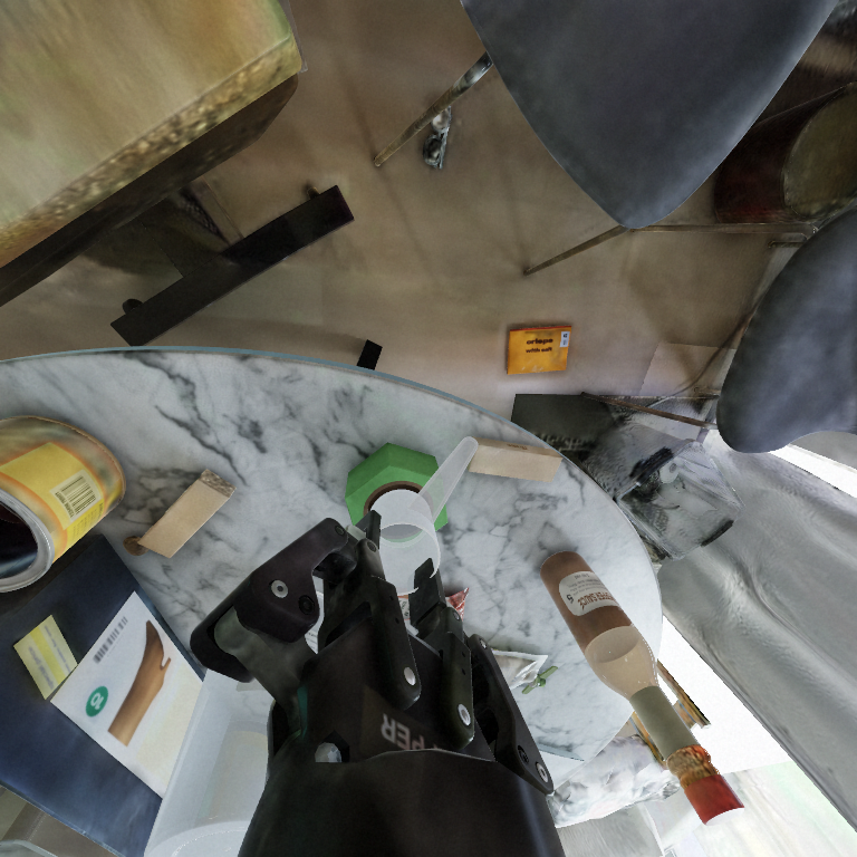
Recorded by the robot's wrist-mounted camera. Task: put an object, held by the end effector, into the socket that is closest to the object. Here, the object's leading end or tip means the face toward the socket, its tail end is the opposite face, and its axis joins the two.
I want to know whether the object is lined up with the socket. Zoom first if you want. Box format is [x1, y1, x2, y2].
[320, 430, 470, 580]
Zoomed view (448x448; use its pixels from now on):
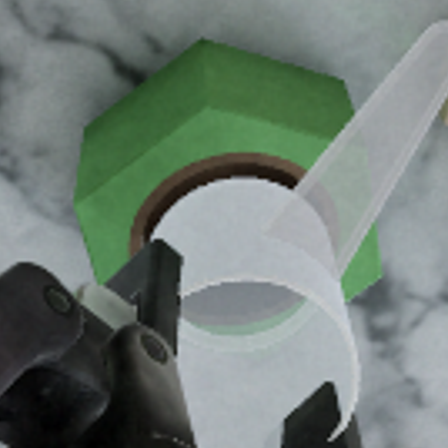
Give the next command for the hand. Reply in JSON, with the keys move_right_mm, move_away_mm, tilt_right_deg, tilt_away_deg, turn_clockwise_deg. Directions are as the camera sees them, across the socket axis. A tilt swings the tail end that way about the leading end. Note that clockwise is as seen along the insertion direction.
{"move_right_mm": -0.5, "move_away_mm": 0.3, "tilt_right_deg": 2, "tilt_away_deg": 11, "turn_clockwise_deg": 0}
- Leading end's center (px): (239, 261)
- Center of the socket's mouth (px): (235, 243)
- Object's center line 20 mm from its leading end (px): (240, 307)
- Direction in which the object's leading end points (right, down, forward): [-0.09, -0.23, 0.97]
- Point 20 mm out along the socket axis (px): (241, 299)
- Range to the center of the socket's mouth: 24.4 cm
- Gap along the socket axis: 7.6 mm
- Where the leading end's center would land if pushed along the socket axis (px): (237, 241)
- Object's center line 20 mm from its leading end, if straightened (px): (245, 321)
